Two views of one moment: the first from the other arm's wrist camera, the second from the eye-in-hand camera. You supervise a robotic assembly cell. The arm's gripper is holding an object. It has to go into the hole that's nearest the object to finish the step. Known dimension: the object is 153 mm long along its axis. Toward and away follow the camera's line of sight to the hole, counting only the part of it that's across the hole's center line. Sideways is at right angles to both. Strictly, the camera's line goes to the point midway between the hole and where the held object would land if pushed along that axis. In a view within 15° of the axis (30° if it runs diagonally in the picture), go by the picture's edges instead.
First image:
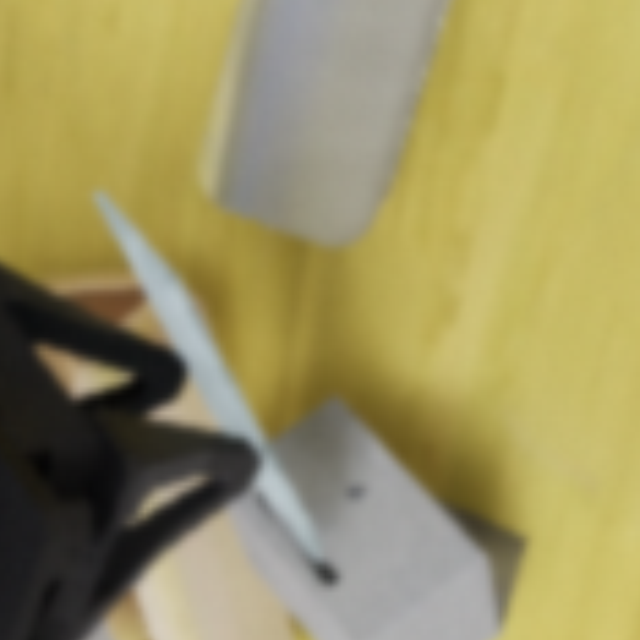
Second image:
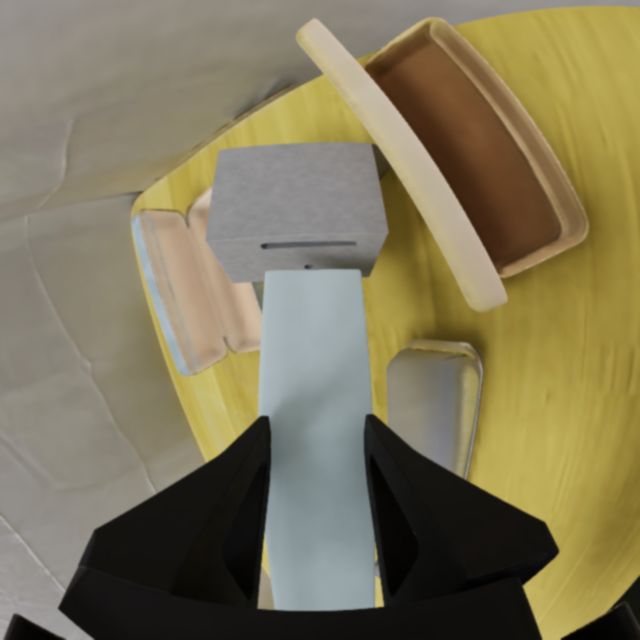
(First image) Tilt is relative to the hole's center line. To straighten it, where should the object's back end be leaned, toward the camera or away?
It should be leaned away from the camera.

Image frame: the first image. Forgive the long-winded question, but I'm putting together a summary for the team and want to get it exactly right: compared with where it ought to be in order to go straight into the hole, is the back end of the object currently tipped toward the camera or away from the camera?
Toward

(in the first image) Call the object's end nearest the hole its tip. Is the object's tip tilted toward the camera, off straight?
No.

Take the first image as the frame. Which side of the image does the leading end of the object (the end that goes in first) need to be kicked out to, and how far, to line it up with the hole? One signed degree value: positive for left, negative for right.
5°

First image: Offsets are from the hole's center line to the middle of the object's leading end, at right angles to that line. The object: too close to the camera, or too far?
Too far

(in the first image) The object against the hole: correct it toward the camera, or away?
toward the camera
